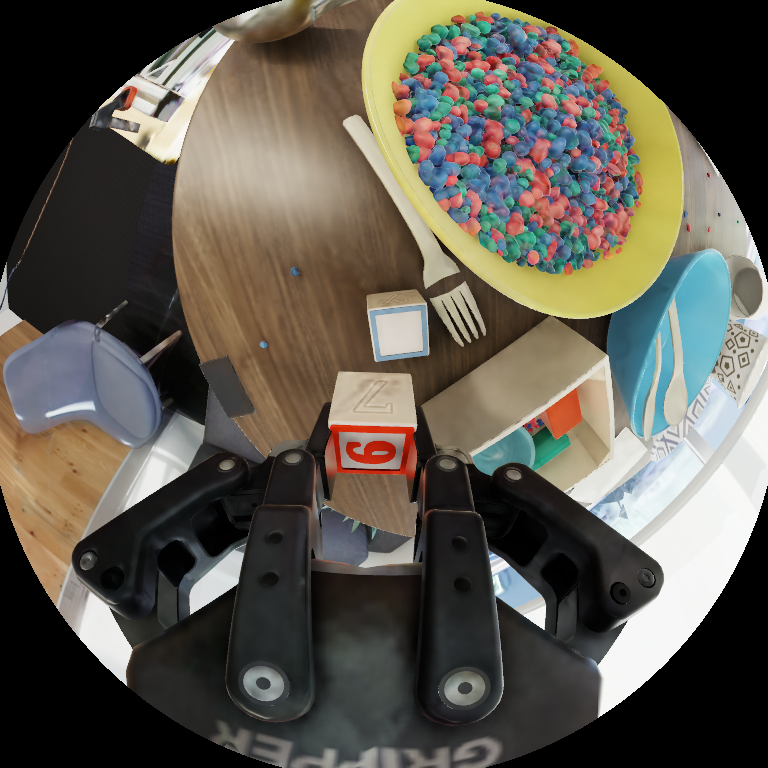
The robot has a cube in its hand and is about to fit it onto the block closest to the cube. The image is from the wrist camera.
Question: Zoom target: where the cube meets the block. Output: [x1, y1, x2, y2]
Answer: [280, 250, 490, 460]
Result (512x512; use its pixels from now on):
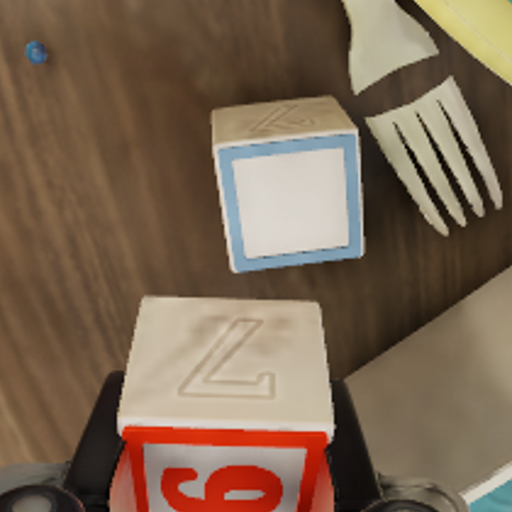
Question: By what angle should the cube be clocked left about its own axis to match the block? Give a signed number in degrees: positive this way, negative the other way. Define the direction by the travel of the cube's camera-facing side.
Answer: 9
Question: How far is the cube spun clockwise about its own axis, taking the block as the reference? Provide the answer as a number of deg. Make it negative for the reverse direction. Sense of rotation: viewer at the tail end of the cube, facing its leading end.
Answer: 9
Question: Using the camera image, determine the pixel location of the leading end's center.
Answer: (228, 363)
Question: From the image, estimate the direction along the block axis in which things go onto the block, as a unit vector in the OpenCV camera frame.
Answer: [-0.08, -0.54, 0.84]
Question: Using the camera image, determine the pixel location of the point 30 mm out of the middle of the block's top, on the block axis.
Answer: (316, 273)
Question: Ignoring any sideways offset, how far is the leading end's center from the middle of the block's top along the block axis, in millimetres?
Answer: 29.6 mm
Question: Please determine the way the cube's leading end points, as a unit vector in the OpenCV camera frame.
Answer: [-0.01, -0.62, 0.78]
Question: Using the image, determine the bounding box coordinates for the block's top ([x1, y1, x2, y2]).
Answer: [216, 132, 362, 274]
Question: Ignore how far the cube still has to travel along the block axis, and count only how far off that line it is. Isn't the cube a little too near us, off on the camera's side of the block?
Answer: No
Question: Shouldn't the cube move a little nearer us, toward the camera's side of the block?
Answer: Yes
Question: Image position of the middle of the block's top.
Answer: (293, 205)
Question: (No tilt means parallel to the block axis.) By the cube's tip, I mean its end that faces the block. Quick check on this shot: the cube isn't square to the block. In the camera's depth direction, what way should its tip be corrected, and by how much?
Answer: Away from the camera, 5°
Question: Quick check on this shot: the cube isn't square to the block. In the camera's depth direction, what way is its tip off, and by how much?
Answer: Toward the camera, 5°
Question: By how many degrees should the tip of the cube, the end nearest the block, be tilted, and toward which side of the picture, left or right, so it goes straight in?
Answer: 5° to the left
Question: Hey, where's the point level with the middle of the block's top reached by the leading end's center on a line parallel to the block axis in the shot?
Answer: (222, 283)
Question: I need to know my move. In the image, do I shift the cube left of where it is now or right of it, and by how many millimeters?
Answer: Right of it, 18.0 mm
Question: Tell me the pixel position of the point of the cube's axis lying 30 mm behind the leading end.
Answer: (223, 495)
